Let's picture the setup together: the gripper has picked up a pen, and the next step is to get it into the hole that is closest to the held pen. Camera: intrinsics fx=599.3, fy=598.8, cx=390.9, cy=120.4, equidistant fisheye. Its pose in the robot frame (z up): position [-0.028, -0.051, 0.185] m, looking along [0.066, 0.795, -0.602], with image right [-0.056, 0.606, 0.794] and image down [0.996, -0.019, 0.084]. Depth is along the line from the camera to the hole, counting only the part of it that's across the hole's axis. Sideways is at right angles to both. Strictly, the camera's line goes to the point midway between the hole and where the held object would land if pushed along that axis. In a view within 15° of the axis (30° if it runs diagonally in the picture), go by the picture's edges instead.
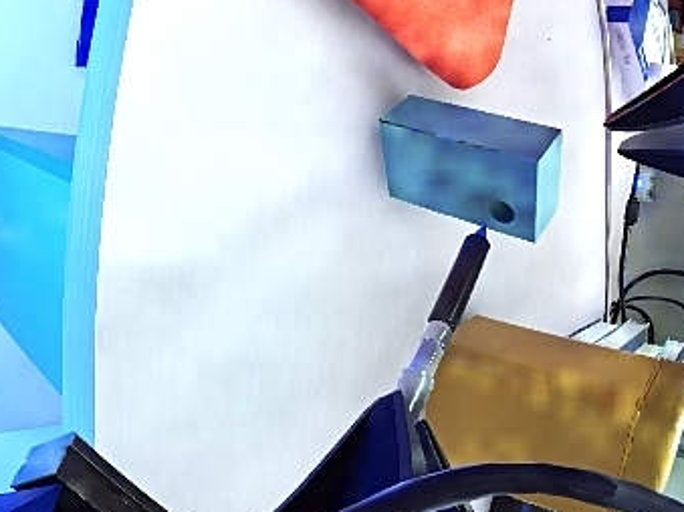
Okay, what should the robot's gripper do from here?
Tilt the pen's tail end 10.8 degrees left and 5.9 degrees farther from the camera, pivoting on its leading end. Shift the pen 1.9 mm right and 4.9 mm closer to the camera. Then push it straight in.
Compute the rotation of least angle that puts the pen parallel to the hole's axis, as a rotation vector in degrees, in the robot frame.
[11, 5, -2]
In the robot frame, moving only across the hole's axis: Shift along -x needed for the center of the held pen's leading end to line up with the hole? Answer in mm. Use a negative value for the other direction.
2.5
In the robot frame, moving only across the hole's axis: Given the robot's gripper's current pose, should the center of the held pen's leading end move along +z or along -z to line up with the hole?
+z
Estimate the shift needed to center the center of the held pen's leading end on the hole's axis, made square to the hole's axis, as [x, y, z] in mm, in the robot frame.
[-2.5, -1.3, 4.5]
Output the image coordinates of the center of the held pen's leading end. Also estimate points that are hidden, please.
(484, 225)
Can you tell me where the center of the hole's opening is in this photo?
(501, 212)
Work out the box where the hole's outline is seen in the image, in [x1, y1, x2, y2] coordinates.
[489, 200, 514, 223]
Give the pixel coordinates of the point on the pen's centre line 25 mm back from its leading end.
(465, 270)
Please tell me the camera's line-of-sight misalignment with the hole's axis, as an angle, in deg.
46.1
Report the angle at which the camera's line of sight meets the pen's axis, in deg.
43.2
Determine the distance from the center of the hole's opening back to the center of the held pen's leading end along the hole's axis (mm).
6.1
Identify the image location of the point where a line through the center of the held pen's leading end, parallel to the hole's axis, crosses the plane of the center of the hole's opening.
(492, 216)
